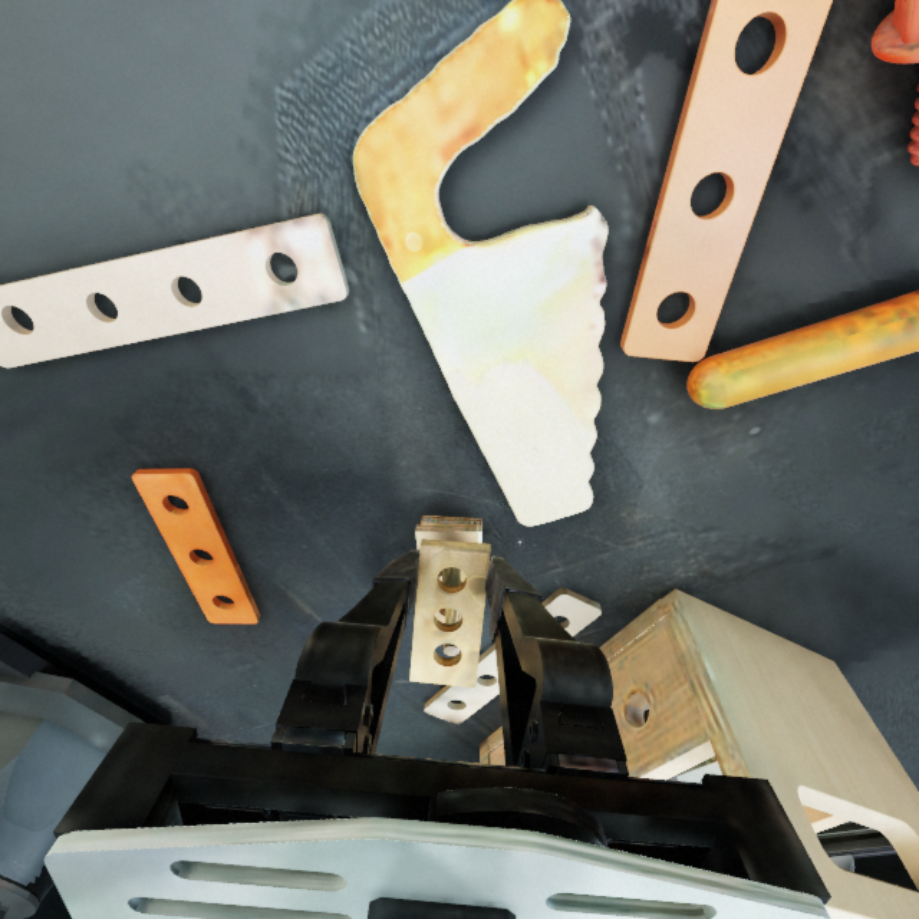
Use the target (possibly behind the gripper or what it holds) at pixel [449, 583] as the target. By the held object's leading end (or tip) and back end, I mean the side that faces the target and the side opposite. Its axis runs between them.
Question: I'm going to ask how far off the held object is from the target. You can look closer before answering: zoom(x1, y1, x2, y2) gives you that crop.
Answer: zoom(270, 400, 600, 730)
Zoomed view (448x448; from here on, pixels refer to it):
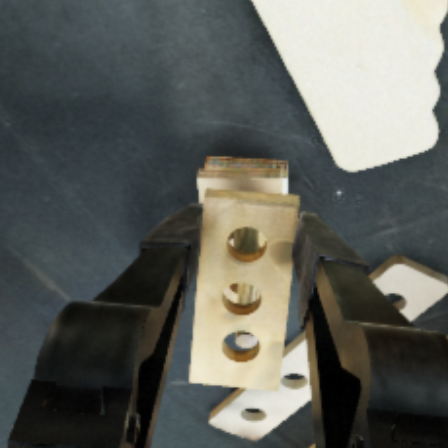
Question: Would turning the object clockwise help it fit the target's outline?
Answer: No.
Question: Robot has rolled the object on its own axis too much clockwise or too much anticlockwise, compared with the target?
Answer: clockwise
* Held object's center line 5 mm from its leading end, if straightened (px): [240, 302]
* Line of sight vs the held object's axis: 38°
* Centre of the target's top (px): [244, 248]
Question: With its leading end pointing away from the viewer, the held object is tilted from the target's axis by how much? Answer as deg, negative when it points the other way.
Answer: 15
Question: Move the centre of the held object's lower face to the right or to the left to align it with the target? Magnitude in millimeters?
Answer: 0 mm
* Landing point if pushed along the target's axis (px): [246, 222]
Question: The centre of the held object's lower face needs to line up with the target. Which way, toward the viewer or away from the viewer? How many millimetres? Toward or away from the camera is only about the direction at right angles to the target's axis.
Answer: Away, 14 mm
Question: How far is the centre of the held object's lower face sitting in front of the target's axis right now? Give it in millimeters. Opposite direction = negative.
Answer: 14
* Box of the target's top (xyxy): [195, 178, 285, 308]
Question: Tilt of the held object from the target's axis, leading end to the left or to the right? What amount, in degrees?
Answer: 0°
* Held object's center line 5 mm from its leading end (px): [241, 299]
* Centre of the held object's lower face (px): [241, 288]
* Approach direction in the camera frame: [0.04, -0.57, 0.82]
